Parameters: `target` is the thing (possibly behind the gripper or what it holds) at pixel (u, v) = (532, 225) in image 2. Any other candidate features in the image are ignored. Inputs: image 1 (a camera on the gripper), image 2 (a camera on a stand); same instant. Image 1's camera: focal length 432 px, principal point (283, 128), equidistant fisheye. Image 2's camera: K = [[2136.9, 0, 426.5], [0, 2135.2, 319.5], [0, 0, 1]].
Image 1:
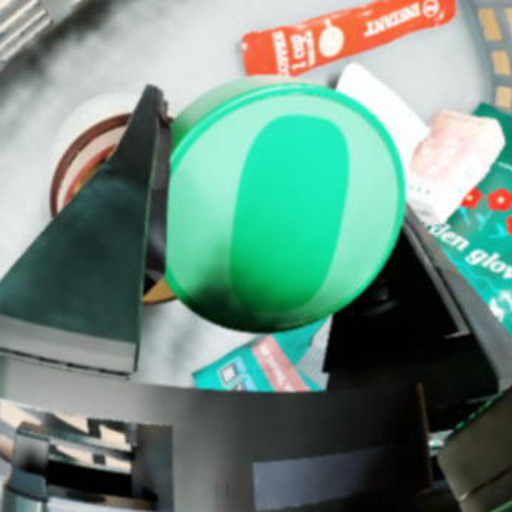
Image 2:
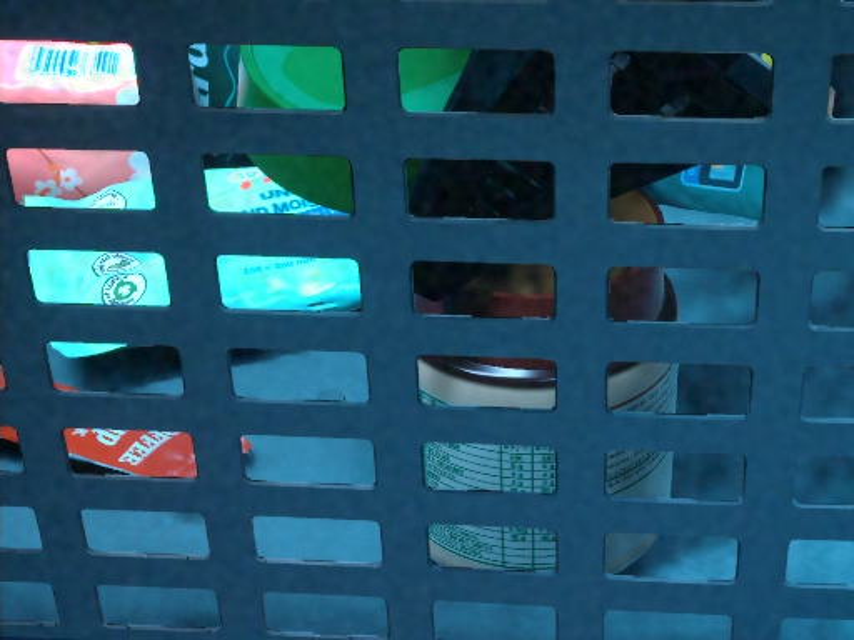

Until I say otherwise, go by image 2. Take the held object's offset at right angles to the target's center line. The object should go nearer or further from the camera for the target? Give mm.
Nearer, 8.5 mm.
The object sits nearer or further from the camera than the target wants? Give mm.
Further, 8.5 mm.
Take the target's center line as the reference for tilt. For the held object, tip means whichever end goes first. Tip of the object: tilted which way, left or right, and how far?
6.3° to the left
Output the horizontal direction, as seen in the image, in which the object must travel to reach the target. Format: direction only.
right
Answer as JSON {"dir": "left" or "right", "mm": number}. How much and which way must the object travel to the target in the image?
{"dir": "right", "mm": 30.9}
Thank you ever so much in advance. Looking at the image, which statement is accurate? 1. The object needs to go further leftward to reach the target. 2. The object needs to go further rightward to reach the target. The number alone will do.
2
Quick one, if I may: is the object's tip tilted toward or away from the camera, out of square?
Away
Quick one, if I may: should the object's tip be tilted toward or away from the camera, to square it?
Toward
